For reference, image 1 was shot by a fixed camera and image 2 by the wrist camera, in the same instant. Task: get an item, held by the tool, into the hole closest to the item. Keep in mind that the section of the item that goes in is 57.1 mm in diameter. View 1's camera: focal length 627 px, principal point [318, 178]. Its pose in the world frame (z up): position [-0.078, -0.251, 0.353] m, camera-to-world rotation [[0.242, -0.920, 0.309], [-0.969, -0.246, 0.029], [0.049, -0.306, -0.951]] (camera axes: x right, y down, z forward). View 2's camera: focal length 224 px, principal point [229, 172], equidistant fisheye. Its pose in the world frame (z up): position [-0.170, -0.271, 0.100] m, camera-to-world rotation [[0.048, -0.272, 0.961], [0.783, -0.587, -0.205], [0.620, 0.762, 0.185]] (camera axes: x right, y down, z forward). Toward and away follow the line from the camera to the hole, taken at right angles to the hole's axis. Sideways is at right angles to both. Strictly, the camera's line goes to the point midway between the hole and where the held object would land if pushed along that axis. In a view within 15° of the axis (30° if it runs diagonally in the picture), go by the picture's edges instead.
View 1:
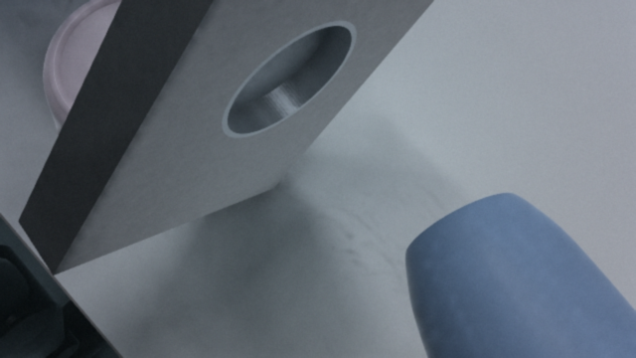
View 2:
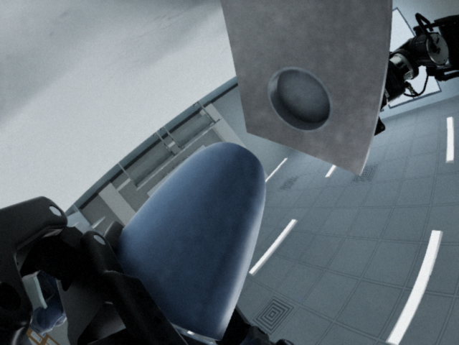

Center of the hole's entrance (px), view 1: [291, 82]
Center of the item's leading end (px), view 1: [461, 227]
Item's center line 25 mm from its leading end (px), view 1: [496, 287]
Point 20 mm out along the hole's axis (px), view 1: [321, 119]
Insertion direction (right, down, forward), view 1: [-0.61, -0.77, 0.22]
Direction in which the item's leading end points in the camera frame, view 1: [-0.39, -0.81, 0.43]
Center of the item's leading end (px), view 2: [233, 166]
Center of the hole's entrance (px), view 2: [298, 101]
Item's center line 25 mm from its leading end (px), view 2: [219, 192]
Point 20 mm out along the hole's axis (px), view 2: [287, 111]
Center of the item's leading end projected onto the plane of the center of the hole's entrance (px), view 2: [291, 110]
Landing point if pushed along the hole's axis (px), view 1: [319, 58]
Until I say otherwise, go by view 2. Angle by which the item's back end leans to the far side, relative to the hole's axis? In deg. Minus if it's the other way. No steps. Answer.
-12
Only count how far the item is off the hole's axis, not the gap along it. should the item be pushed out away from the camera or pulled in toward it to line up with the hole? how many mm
pulled in toward the camera, 15 mm
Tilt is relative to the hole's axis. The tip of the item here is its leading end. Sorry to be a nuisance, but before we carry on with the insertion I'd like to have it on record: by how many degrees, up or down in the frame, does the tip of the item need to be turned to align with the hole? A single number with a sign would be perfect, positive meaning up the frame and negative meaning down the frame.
-13°
